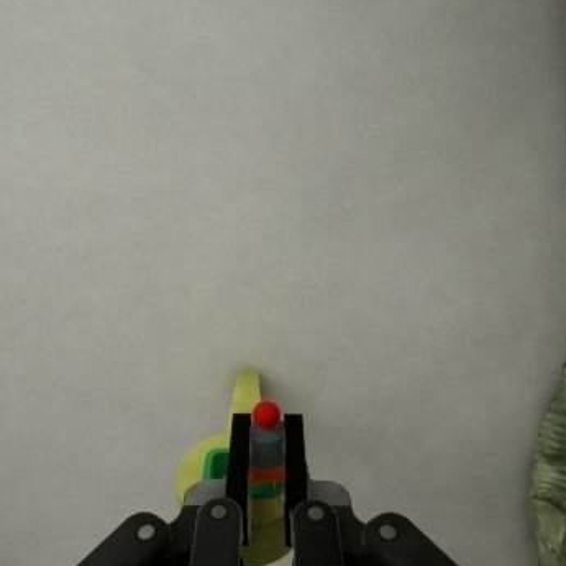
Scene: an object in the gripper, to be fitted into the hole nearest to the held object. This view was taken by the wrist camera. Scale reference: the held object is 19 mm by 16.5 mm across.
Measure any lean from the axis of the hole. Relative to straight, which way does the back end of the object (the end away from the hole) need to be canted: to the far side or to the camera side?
Far side

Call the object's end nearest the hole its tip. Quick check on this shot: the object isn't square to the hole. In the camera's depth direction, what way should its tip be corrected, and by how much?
Toward the camera, 4°

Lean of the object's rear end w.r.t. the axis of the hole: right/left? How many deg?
left, 1°

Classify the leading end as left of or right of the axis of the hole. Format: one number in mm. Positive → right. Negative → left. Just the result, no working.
9

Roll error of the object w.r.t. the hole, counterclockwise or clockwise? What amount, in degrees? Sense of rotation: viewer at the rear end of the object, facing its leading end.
counterclockwise, 5°

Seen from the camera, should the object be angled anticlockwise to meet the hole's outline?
No

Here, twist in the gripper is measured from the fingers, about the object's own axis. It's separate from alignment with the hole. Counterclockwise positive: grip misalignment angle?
+6°

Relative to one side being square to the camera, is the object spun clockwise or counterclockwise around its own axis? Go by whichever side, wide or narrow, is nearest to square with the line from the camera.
counterclockwise

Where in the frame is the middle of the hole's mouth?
(242, 472)

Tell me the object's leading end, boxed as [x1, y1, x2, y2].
[241, 451, 294, 487]

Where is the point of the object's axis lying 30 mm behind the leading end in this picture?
(266, 405)

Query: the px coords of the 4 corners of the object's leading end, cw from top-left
(241, 455), (288, 451), (294, 483), (243, 487)

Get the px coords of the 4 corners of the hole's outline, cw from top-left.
(212, 452), (274, 452), (275, 494), (207, 493)

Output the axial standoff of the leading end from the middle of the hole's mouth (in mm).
2 mm

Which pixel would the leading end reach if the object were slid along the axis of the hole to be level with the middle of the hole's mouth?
(266, 473)

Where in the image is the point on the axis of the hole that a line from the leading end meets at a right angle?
(242, 467)

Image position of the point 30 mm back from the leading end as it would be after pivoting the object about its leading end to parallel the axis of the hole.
(267, 401)
